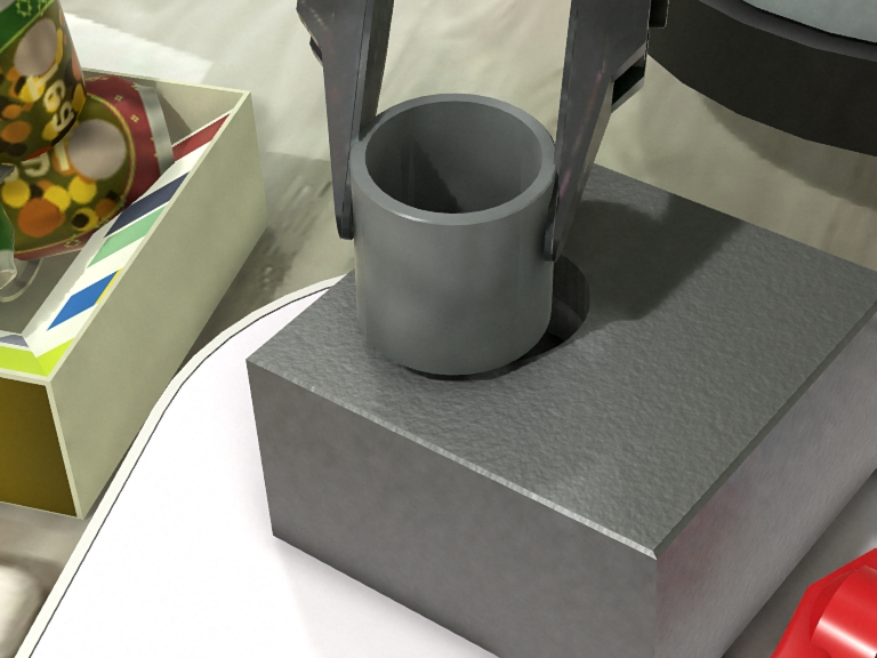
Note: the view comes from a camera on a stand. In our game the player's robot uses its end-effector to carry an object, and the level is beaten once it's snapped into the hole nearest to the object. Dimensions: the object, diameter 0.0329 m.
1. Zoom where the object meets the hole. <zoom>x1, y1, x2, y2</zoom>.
<zoom>260, 120, 740, 600</zoom>
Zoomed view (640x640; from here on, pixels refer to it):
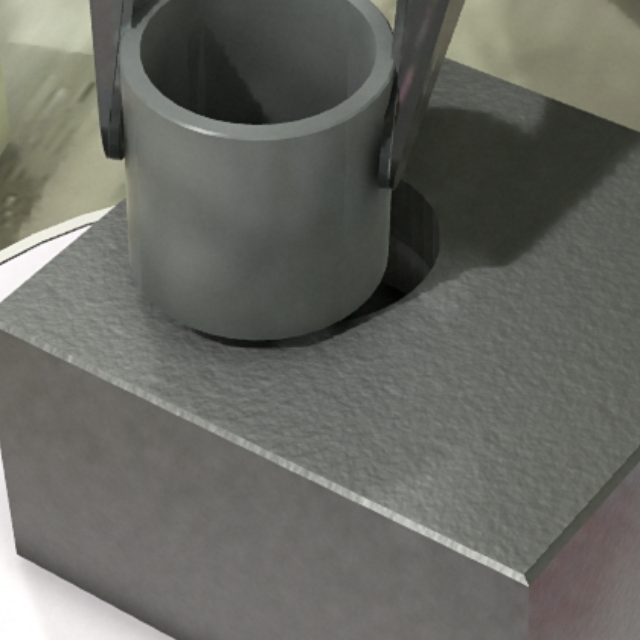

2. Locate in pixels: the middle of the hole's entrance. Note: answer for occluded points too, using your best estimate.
[310, 238]

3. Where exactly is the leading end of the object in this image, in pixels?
[258, 249]

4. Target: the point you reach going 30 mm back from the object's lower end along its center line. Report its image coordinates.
[258, 67]

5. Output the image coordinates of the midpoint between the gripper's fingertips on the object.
[248, 172]

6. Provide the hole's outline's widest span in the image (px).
260 px

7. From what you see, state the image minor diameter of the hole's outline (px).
165 px

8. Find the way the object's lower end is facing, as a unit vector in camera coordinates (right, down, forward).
[0.01, 0.72, 0.69]

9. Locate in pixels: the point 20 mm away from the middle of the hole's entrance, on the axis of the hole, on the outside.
[304, 115]

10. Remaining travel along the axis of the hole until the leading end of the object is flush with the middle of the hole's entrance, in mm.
3 mm

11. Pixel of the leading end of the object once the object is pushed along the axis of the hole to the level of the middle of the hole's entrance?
[259, 269]

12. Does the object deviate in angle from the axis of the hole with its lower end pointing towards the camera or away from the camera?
away

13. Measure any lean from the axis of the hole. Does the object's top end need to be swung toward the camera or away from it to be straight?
The top end needs to be swung away from the camera.

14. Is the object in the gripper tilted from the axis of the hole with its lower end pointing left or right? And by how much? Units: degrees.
left, 3°

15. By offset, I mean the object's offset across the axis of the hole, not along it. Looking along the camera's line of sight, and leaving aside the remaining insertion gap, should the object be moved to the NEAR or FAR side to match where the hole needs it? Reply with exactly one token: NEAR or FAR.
FAR

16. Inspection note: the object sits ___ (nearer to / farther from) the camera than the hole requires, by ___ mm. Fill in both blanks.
Nearer to, 5 mm
